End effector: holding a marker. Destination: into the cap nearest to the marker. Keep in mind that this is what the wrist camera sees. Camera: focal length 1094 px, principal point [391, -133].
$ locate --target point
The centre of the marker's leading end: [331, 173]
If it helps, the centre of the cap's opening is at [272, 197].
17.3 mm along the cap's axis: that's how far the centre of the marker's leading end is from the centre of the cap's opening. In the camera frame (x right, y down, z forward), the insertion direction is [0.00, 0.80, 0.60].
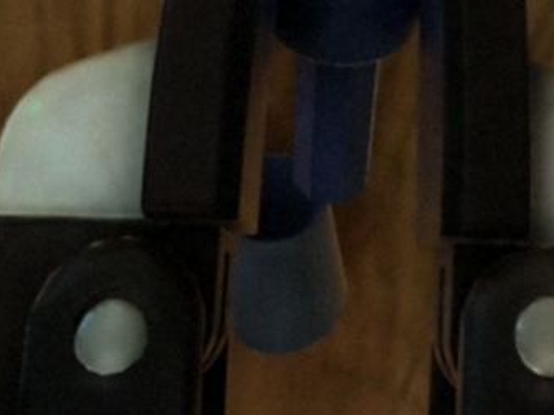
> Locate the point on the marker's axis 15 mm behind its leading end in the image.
[337, 85]
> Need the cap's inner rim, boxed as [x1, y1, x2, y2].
[221, 157, 322, 241]
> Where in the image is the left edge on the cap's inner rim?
[221, 203]
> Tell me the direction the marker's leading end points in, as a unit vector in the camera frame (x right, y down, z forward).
[-0.08, 0.80, 0.60]
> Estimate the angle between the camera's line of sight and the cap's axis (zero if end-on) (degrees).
37°
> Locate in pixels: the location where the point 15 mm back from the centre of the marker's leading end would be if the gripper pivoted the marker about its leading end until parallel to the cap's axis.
[326, 85]
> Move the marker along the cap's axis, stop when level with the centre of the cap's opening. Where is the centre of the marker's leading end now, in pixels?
[336, 260]
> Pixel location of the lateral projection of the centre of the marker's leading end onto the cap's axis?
[262, 110]
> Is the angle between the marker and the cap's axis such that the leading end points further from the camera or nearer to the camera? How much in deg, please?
Further, 1°
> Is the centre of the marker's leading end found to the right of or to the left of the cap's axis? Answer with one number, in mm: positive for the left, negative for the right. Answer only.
-7.5
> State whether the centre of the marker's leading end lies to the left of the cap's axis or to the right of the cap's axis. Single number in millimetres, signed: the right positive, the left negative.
+7.5
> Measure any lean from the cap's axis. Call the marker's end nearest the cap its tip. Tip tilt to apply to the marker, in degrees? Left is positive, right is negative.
-4°
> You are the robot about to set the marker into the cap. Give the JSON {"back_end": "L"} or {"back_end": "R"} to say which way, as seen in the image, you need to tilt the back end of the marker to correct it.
{"back_end": "L"}
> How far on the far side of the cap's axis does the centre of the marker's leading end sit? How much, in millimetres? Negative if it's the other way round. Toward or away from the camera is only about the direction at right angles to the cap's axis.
-10.5
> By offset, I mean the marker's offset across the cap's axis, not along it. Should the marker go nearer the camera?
No
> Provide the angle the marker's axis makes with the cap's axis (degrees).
5°
